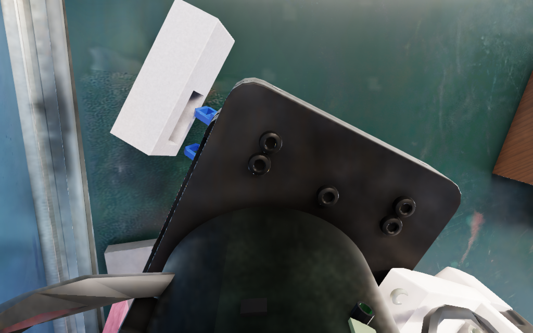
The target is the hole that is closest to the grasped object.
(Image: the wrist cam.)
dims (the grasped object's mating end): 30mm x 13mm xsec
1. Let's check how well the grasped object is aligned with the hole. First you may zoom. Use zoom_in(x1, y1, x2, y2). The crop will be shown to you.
zoom_in(120, 60, 250, 190)
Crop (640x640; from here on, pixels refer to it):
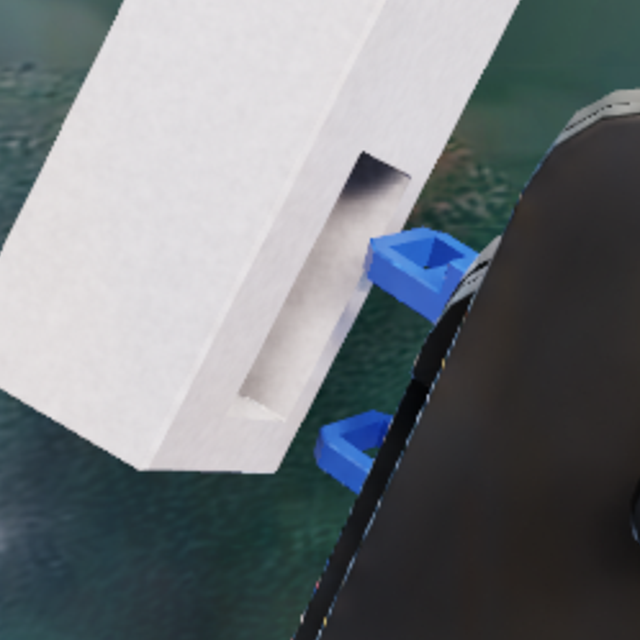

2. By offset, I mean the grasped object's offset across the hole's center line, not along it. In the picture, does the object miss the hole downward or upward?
It misses downward in the picture.
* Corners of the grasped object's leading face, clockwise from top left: (362, 238), (428, 224), (370, 433), (306, 455)

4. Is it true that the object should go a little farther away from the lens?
No

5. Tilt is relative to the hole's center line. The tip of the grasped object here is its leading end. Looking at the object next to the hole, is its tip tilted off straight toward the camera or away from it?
Its tip is tilted off away from the camera.
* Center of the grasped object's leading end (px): (366, 341)
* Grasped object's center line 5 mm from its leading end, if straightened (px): (401, 360)
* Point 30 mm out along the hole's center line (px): (547, 419)
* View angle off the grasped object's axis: 58°
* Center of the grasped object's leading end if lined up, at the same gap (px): (336, 300)

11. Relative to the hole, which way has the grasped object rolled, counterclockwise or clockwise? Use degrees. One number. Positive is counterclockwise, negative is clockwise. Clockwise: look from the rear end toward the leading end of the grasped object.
24

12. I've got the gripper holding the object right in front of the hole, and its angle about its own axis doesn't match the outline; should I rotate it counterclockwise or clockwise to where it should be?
Rotate it 24° clockwise.
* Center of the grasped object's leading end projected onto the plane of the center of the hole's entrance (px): (353, 333)
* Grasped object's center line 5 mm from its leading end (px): (396, 361)
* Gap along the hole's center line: 1.9 mm

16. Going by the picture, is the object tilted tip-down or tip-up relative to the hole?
tip-up

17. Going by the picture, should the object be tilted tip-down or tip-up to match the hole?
tip-down
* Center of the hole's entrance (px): (322, 292)
